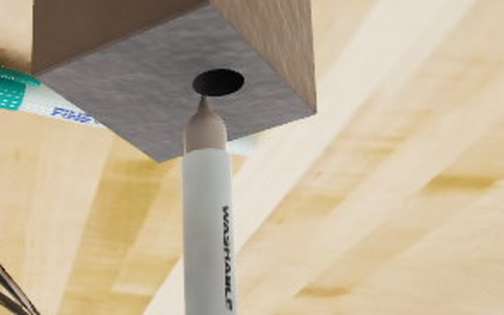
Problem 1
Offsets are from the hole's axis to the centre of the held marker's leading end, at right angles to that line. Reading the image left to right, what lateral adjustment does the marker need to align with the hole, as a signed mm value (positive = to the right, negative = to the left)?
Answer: +3.2 mm

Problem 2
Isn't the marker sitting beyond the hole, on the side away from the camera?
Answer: No

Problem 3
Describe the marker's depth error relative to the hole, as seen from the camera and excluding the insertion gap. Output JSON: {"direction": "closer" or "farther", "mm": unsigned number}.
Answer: {"direction": "closer", "mm": 2.0}
